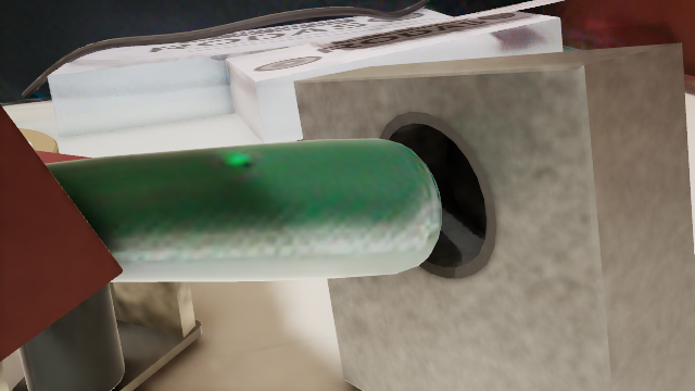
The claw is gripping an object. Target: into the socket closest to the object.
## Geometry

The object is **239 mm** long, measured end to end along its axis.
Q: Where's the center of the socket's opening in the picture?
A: (429, 196)

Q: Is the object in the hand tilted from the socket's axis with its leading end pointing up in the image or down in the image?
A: Down

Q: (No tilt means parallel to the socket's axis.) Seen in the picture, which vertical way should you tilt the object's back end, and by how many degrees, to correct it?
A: Down, 11°

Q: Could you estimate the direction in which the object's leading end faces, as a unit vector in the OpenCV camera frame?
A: [0.84, -0.04, 0.54]

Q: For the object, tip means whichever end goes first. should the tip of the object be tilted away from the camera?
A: no

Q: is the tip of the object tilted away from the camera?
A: yes

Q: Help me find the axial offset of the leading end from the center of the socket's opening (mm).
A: 5

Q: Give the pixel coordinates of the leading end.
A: (403, 206)

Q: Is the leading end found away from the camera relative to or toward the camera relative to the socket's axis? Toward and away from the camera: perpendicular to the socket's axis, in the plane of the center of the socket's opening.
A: Away

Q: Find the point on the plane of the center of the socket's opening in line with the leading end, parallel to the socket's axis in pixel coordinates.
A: (420, 200)

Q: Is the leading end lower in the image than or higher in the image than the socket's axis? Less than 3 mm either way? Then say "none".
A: none

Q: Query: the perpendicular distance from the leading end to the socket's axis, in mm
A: 4
